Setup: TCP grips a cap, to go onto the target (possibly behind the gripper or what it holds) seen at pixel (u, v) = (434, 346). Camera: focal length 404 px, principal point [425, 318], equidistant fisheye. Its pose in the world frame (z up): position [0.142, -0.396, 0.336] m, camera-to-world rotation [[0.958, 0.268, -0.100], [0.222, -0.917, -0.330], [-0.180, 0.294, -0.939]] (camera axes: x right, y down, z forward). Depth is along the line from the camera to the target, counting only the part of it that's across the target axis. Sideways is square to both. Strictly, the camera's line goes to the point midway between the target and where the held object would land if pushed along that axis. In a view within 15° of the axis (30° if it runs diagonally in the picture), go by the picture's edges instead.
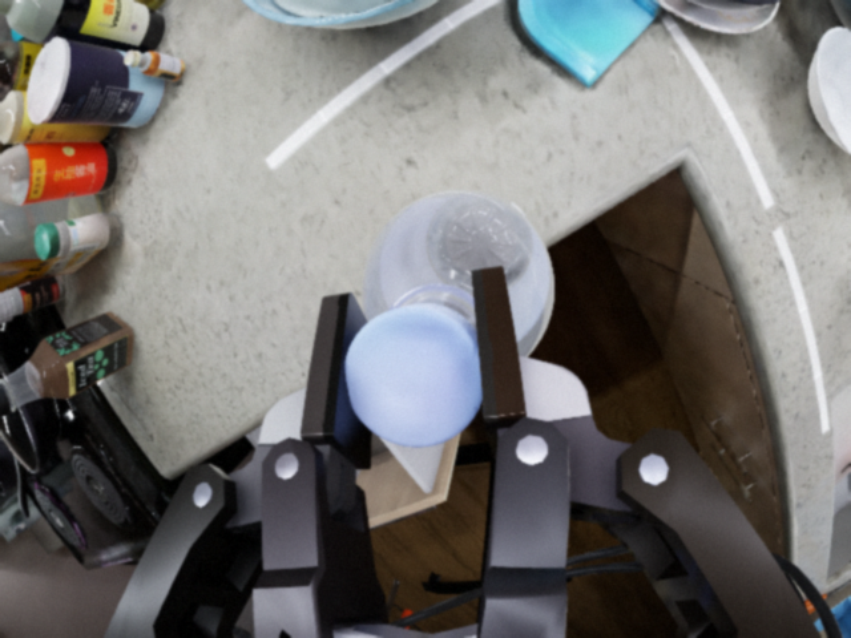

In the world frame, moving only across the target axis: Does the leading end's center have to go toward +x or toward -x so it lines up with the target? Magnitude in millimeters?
1 mm +x
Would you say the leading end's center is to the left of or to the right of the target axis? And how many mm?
0 mm
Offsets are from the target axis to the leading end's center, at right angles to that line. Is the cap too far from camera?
Yes
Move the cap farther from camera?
No
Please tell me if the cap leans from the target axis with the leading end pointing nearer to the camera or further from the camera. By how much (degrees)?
13° further
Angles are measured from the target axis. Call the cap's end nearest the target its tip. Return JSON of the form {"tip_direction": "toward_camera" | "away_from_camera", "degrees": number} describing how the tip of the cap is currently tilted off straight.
{"tip_direction": "away_from_camera", "degrees": 13}
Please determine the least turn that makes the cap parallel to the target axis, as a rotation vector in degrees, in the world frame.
[14, 2, 0]
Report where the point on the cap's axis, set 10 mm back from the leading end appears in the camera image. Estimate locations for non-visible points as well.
[418, 372]
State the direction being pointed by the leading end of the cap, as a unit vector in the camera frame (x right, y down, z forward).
[0.15, -0.06, 0.99]
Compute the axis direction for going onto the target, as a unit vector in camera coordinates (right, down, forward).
[0.18, -0.29, 0.94]
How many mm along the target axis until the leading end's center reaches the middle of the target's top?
6 mm
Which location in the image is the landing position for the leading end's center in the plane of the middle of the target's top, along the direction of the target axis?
[429, 355]
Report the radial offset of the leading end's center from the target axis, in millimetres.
3
